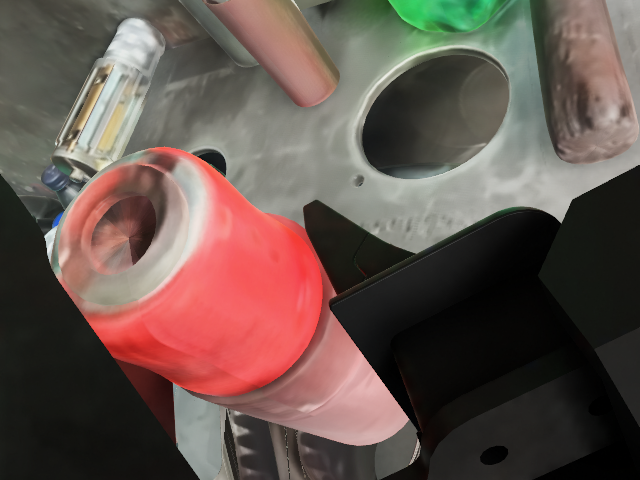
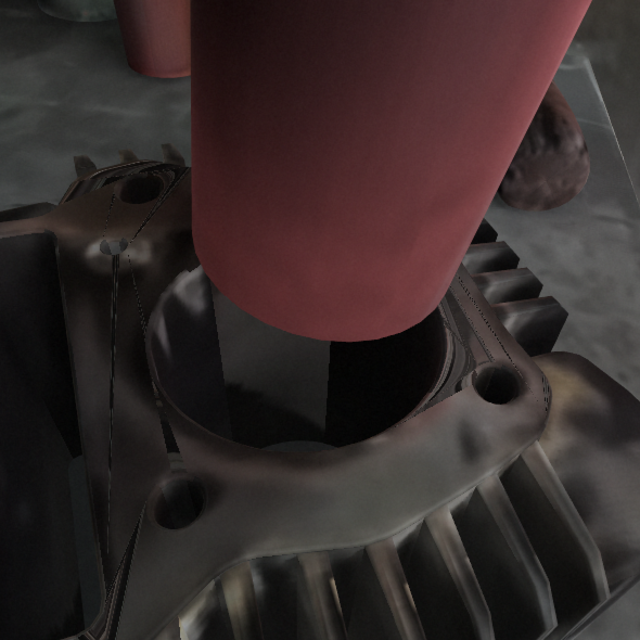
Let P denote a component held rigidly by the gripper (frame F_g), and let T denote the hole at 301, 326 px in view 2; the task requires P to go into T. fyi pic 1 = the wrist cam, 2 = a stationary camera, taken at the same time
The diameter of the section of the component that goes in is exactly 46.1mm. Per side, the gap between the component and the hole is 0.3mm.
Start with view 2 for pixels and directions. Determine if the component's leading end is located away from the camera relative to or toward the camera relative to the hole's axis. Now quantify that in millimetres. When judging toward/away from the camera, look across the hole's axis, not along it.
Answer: Away, 16 mm
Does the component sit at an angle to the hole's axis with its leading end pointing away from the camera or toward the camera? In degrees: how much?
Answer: Away, 4°
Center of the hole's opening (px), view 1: [355, 429]
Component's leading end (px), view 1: [360, 380]
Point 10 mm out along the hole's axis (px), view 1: [342, 423]
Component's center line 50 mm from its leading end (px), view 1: [310, 348]
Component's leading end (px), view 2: [327, 238]
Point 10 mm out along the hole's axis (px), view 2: [301, 281]
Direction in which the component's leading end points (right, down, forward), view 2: [-0.24, 0.60, 0.77]
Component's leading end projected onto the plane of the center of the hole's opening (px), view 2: [326, 262]
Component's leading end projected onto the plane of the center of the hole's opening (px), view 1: [366, 383]
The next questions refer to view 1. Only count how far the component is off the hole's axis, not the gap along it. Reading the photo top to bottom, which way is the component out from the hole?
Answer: Toward the top
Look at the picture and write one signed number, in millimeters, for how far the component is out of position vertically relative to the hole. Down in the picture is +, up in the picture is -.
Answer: -17 mm
